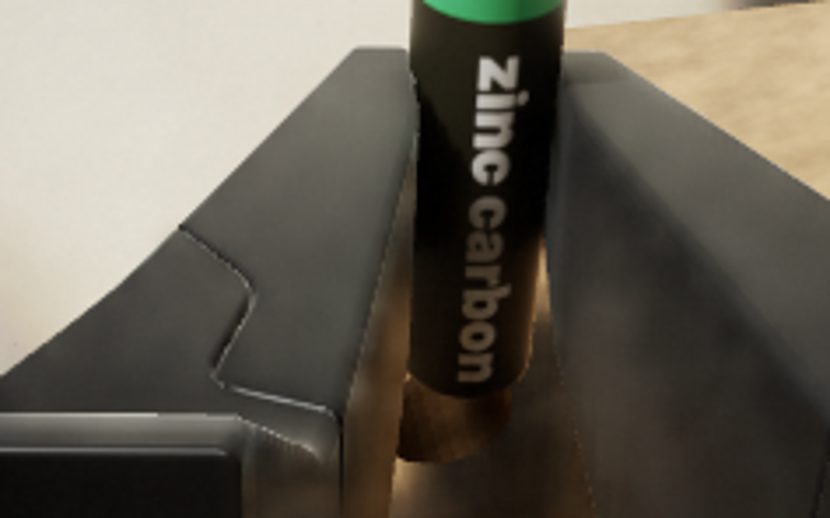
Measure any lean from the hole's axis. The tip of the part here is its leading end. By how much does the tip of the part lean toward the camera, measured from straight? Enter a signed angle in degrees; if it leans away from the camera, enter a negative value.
-9°
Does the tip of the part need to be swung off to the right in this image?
Yes.
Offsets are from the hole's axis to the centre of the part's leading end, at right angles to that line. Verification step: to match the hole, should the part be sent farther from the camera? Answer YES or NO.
NO
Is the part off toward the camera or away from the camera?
away from the camera
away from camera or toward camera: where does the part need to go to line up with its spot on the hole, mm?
toward camera, 1.3 mm
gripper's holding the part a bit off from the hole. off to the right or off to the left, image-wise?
to the right
